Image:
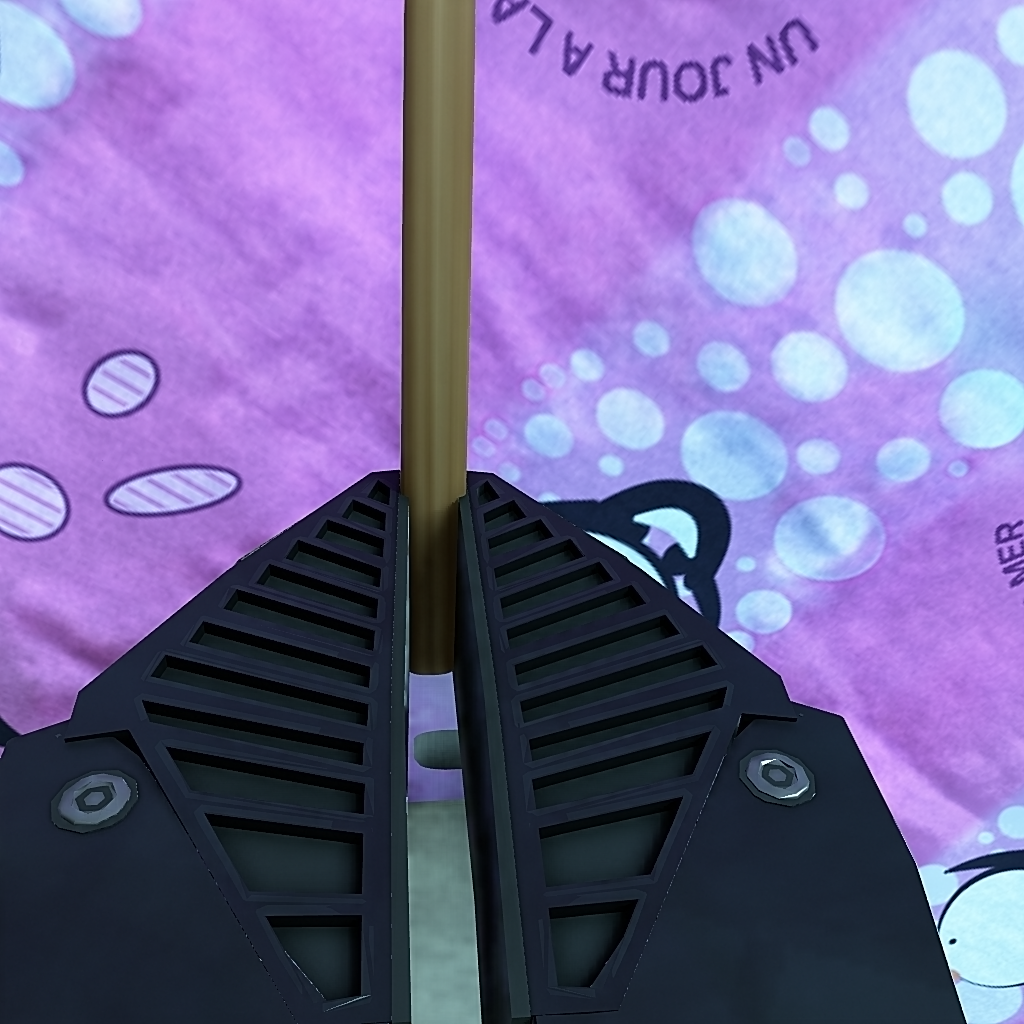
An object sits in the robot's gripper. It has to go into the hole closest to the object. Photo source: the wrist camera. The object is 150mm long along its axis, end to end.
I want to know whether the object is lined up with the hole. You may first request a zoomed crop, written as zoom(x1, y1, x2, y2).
zoom(190, 430, 600, 840)
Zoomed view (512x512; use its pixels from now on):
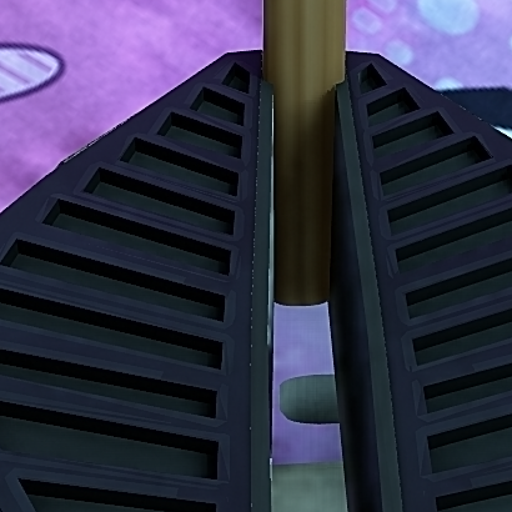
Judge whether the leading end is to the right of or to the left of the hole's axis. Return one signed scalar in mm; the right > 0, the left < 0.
-3
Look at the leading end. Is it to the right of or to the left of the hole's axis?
Left
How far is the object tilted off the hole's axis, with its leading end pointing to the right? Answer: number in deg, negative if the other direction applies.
0
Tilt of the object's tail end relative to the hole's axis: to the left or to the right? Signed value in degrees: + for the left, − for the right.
0
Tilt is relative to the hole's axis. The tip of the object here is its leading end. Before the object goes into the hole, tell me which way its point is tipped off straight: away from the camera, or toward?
Away
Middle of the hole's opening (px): (328,398)
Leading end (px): (300,296)
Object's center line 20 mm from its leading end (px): (303,127)
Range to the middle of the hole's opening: 12.8 cm
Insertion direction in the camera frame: [-0.04, 0.90, 0.43]
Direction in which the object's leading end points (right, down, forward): [-0.05, 0.86, 0.51]
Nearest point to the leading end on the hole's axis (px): (329,298)
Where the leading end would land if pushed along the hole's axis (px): (300,395)
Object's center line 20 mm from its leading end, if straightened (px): (301,117)
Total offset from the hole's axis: 3 mm
